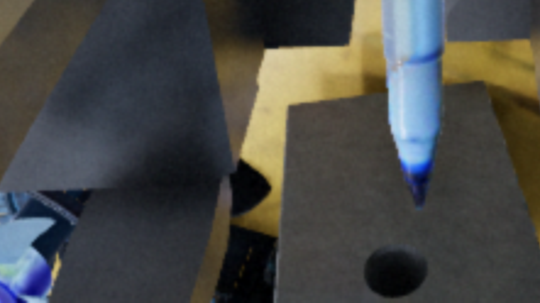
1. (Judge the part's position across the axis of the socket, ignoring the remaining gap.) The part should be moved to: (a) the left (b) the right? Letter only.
a
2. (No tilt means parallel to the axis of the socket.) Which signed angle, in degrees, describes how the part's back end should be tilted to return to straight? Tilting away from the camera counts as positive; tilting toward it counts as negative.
-11°
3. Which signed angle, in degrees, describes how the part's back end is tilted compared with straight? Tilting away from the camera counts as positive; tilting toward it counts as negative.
+11°
